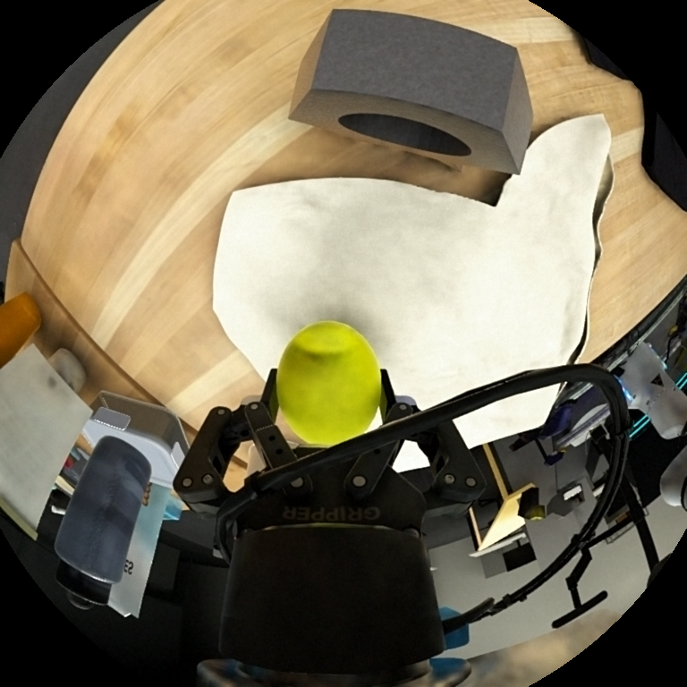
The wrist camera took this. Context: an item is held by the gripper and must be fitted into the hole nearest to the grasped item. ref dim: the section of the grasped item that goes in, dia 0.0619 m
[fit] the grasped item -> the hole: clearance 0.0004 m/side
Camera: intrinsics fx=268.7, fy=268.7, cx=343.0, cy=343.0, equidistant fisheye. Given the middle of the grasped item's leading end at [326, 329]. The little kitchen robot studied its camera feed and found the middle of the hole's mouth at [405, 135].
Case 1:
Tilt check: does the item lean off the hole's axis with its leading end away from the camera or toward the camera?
toward

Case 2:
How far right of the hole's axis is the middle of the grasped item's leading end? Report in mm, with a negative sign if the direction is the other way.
-16.9

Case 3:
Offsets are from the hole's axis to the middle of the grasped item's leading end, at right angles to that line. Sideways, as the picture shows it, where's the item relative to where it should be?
Too far left

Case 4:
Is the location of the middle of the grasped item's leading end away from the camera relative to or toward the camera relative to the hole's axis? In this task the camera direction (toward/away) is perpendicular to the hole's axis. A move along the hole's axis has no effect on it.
toward

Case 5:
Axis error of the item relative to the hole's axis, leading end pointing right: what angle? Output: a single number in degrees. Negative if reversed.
-9
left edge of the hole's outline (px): [338, 122]
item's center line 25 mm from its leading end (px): [328, 361]
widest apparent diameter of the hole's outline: 137 px
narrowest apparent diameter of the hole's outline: 27 px
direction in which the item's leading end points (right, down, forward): [0.01, -0.76, -0.65]
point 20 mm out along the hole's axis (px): [396, 173]
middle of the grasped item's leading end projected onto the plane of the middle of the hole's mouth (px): [368, 123]
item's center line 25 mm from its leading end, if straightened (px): [320, 363]
